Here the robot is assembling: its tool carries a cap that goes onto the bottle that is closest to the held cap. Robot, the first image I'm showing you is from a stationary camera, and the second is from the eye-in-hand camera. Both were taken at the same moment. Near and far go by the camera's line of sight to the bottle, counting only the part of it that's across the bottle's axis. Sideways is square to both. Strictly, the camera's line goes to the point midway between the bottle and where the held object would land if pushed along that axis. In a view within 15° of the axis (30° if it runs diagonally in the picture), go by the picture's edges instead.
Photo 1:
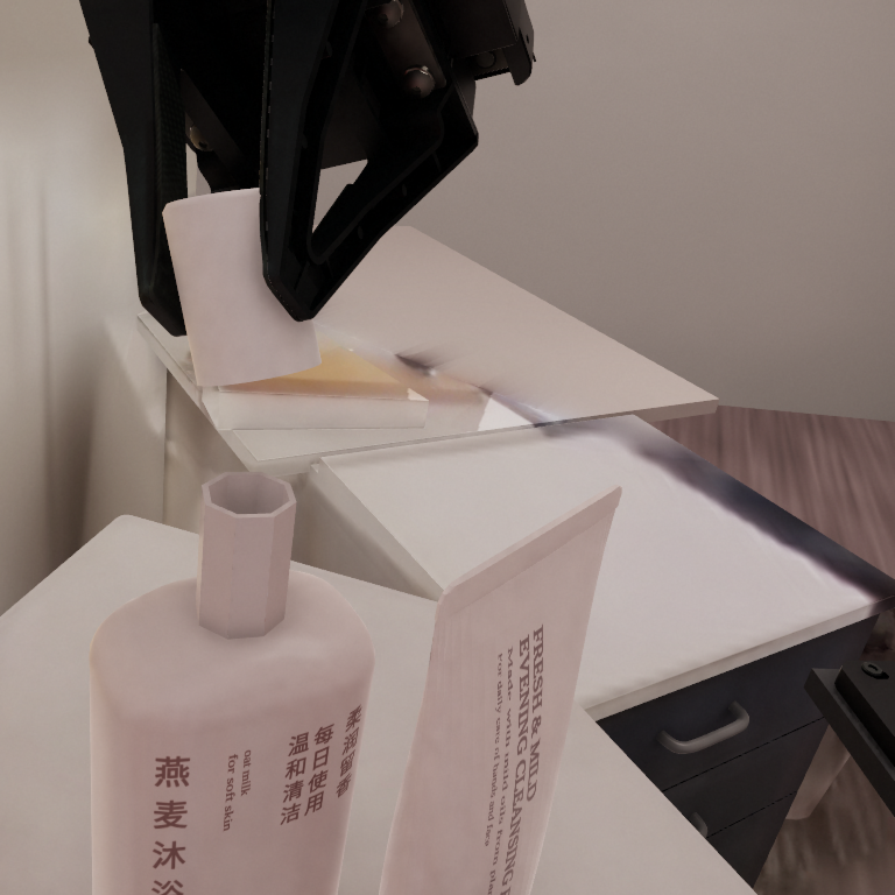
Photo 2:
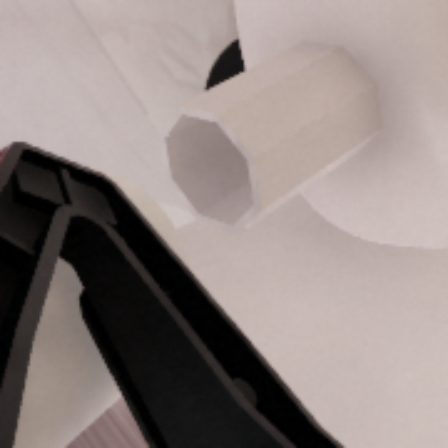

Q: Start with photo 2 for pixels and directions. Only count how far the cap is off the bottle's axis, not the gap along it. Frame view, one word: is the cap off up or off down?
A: down
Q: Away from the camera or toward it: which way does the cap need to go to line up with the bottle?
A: away
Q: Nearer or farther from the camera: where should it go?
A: farther
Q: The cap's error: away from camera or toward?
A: Toward the camera.
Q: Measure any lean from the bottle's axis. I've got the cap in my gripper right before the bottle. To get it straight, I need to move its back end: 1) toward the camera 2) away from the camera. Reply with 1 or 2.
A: 2
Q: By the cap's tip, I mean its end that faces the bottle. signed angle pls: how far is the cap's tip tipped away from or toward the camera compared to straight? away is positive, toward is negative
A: +23°
